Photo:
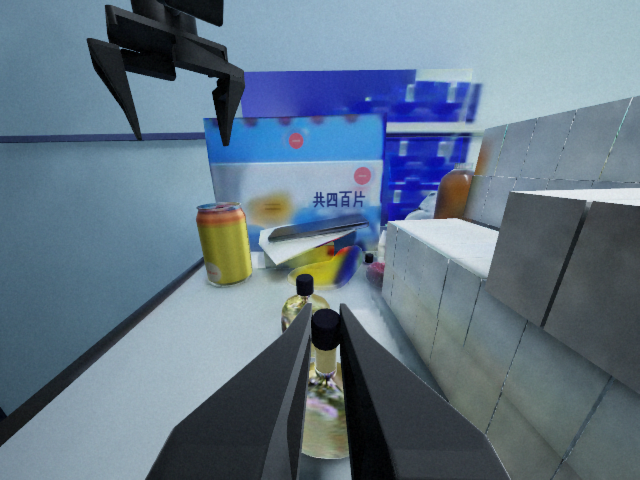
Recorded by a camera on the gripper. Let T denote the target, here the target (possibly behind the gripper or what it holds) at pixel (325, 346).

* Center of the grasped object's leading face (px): (325, 338)
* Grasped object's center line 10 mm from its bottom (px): (326, 323)
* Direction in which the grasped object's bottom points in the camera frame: [0.01, 0.91, 0.40]
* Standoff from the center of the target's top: 5.8 mm
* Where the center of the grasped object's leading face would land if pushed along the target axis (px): (326, 347)
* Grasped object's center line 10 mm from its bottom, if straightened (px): (325, 322)
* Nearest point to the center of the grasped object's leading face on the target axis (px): (325, 337)
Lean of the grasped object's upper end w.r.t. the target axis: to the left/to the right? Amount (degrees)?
Right, 1°
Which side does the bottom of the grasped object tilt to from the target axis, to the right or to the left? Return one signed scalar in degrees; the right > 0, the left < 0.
-1
